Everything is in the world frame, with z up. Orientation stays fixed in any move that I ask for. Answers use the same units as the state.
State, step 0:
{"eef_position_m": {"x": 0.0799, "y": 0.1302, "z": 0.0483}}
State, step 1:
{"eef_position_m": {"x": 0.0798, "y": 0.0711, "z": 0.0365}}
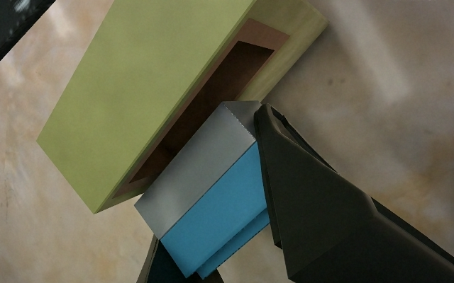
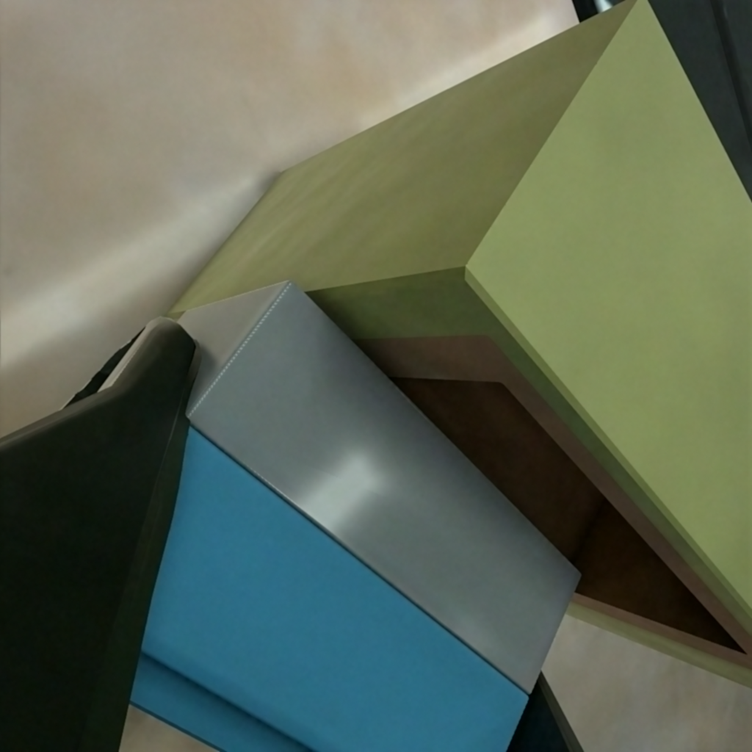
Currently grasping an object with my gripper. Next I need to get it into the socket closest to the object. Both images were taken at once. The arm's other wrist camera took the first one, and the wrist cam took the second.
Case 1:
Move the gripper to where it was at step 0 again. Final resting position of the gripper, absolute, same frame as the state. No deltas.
{"x": 0.0799, "y": 0.1302, "z": 0.0483}
